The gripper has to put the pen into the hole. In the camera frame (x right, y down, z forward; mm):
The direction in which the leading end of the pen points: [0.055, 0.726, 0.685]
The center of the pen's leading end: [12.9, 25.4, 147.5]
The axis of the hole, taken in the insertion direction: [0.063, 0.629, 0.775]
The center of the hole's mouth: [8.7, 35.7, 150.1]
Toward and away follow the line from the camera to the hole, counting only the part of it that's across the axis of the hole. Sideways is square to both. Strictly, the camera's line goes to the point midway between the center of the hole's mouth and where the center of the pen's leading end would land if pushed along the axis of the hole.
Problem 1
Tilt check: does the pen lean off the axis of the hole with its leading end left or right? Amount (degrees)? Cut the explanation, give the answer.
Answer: Left, 0.2°
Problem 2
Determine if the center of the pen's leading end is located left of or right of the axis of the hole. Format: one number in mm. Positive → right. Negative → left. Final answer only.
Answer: 4.4
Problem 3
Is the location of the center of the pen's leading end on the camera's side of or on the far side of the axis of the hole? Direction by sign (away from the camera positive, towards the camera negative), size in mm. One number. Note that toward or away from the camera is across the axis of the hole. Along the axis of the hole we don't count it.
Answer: 6.6
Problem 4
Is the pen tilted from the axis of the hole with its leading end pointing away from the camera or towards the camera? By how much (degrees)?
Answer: Towards, 7.6°
